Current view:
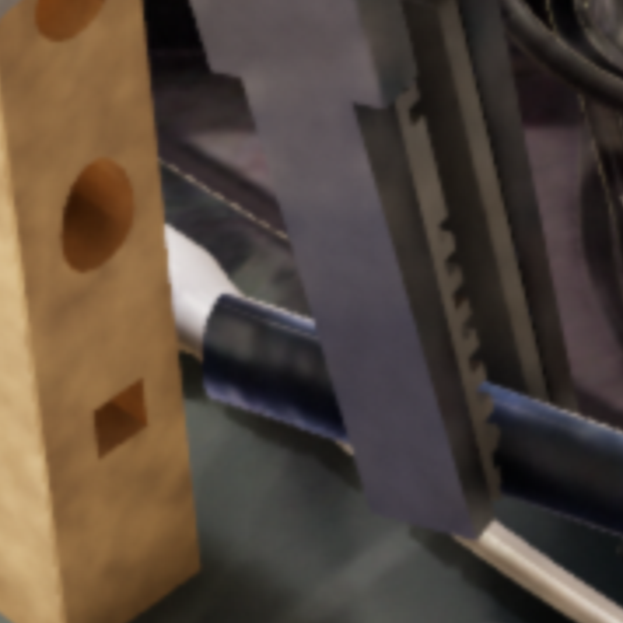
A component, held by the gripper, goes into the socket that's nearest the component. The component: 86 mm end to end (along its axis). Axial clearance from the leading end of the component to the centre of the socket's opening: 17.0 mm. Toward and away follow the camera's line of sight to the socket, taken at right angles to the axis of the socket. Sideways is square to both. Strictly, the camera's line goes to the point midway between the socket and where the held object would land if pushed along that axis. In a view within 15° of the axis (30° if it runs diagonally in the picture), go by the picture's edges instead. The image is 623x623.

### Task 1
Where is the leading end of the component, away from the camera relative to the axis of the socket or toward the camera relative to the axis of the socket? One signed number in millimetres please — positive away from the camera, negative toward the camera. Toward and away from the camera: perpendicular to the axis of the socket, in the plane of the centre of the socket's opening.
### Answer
5.8
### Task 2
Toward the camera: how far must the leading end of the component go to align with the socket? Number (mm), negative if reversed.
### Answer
5.8
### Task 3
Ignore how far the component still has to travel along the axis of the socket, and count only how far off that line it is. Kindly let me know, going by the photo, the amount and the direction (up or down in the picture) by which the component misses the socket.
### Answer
Down, 4.0 mm
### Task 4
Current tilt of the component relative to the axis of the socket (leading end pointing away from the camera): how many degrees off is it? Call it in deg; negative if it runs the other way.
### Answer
-7
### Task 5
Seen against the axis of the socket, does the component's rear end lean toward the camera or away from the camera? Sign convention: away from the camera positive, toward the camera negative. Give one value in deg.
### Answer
7
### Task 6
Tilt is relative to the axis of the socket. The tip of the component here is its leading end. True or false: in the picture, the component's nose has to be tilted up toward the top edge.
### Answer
True
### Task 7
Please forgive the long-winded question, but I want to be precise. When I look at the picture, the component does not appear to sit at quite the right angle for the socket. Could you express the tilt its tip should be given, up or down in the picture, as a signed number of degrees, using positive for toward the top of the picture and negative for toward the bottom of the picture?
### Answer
+13°
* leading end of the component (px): (218, 342)
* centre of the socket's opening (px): (97, 214)
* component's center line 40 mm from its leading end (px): (565, 463)
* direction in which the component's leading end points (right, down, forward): [-0.84, -0.27, 0.47]
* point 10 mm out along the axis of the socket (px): (164, 258)
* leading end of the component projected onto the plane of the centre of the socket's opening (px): (103, 265)
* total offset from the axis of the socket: 7.0 mm
